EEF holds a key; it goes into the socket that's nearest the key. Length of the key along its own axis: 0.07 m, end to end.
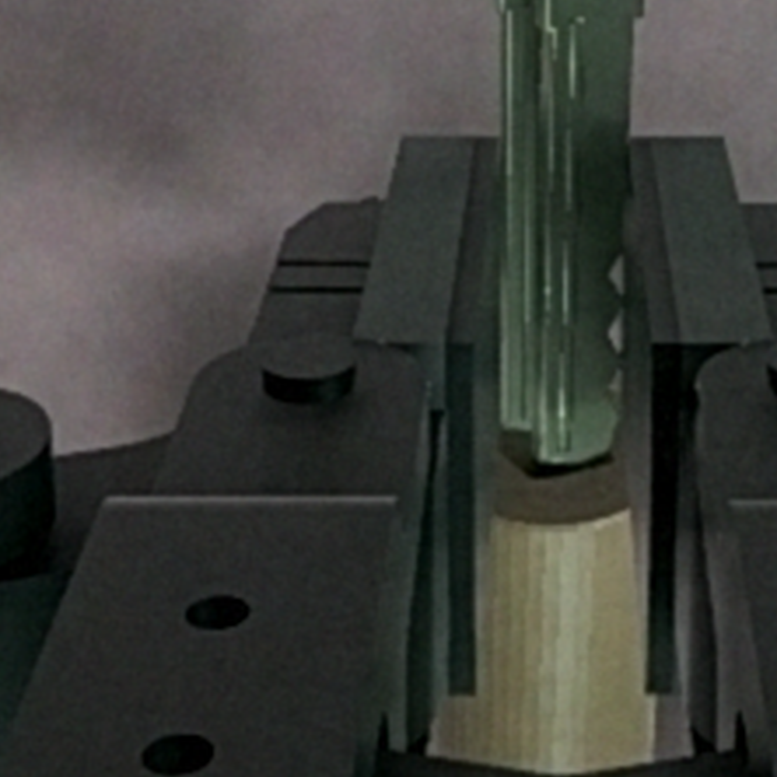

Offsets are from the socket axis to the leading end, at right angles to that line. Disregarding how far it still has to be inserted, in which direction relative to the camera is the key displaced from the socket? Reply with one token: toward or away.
toward
